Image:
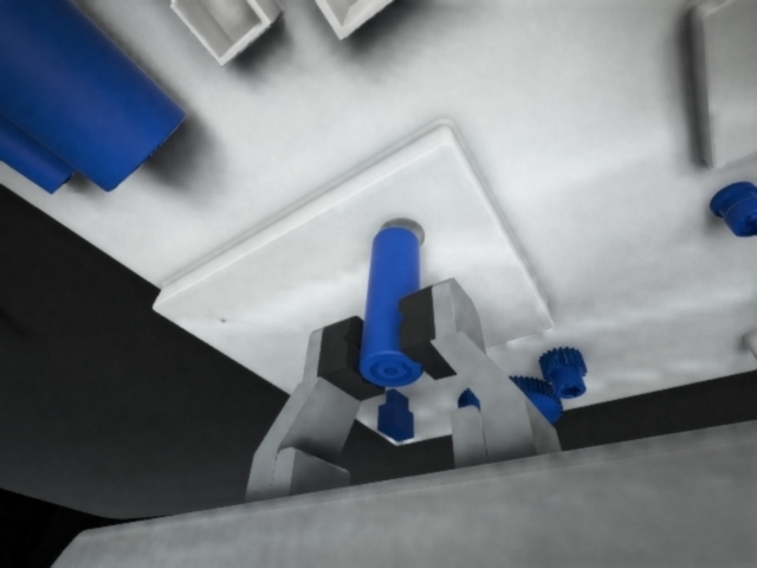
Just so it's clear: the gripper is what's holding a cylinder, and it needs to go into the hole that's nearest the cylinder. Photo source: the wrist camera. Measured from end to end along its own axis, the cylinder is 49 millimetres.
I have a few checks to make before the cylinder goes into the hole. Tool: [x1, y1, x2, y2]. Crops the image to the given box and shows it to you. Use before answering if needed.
[260, 110, 530, 380]
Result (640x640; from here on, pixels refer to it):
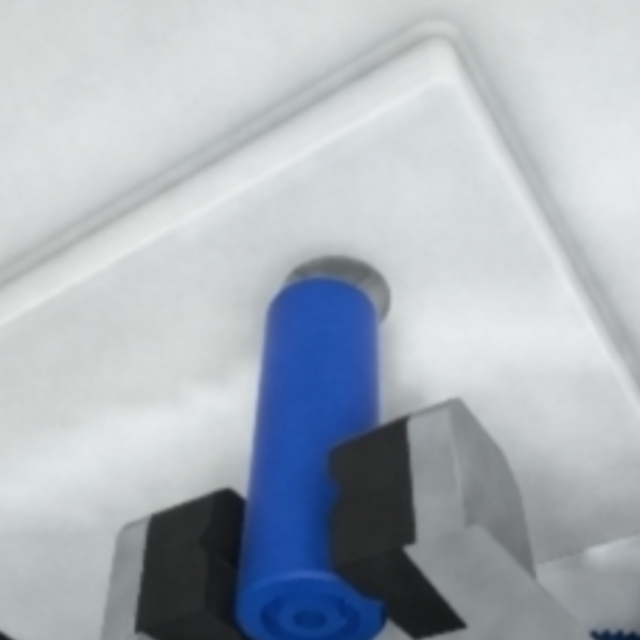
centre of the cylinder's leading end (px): (321, 321)
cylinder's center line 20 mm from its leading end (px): (317, 422)

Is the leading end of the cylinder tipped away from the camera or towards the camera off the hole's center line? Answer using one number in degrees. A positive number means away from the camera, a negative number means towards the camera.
2

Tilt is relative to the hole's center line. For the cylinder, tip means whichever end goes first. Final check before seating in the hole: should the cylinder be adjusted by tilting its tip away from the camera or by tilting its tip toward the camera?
It should be adjusted by tilting its tip 2° toward the camera.

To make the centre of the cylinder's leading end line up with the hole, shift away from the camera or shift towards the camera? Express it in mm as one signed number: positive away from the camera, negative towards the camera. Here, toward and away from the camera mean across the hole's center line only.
4
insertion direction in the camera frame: [0.04, -0.73, 0.69]
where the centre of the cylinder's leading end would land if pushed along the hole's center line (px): (322, 280)
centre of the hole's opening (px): (334, 301)
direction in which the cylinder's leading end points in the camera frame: [0.06, -0.71, 0.70]
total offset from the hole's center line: 4 mm
